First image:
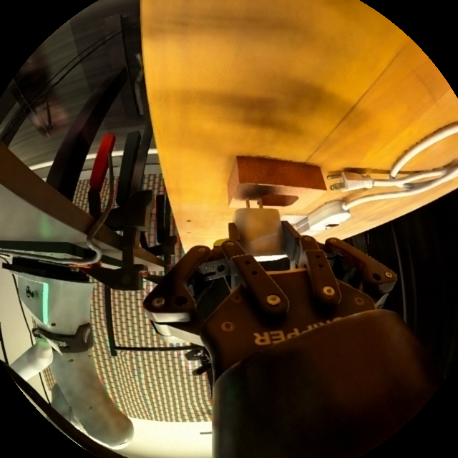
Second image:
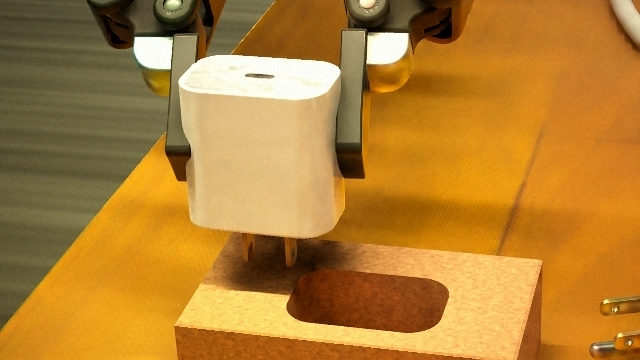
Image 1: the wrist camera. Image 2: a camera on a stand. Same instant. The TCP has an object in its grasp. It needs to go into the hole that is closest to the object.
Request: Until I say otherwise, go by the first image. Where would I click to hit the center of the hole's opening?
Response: (278, 200)
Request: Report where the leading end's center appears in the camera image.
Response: (253, 198)
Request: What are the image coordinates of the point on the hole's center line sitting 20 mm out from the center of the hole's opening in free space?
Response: (280, 218)
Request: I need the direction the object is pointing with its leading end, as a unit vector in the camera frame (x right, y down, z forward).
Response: [-0.07, -0.95, 0.30]
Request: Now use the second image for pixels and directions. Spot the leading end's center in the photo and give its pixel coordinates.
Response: (270, 261)
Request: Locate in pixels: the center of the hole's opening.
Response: (367, 299)
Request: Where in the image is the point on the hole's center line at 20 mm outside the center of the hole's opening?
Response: (365, 237)
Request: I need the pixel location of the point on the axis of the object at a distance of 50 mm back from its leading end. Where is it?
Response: (261, 101)
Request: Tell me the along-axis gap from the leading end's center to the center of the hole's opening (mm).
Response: 3.4 mm
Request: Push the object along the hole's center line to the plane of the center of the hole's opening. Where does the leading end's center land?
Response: (271, 271)
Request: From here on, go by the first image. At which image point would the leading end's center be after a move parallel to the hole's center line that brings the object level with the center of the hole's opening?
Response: (253, 195)
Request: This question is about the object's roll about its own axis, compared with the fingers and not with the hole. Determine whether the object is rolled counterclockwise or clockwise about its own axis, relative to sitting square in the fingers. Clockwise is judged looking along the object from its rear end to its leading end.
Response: clockwise
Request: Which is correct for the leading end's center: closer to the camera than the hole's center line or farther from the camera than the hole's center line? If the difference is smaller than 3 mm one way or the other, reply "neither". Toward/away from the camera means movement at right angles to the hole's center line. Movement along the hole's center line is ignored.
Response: closer
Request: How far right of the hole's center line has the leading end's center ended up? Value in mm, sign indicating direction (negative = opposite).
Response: -24.2
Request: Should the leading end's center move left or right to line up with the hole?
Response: right
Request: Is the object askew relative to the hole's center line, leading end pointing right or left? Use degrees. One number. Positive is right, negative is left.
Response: -1
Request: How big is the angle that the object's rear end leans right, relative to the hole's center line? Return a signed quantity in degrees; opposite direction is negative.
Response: 1
